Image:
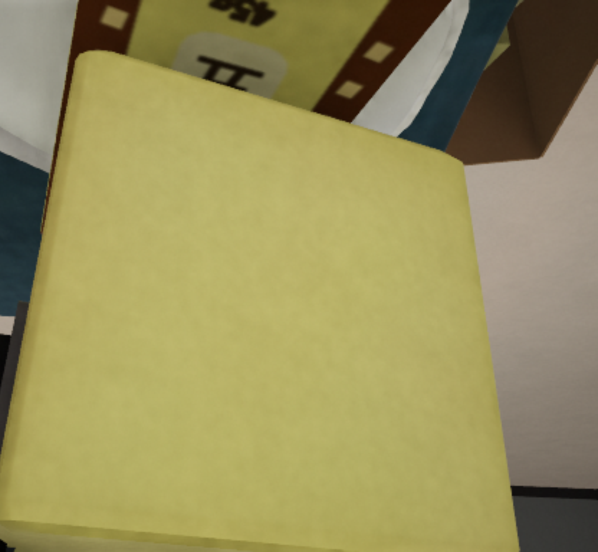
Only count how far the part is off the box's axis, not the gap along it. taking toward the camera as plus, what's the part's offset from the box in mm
+6 mm
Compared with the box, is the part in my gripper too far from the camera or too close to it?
It's too close to the camera.
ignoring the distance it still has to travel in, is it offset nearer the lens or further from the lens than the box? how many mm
nearer the lens, 6 mm
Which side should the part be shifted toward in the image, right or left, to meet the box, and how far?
Left, 9 mm
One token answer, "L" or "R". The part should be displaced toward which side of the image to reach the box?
L
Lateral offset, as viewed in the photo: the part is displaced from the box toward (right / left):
Right
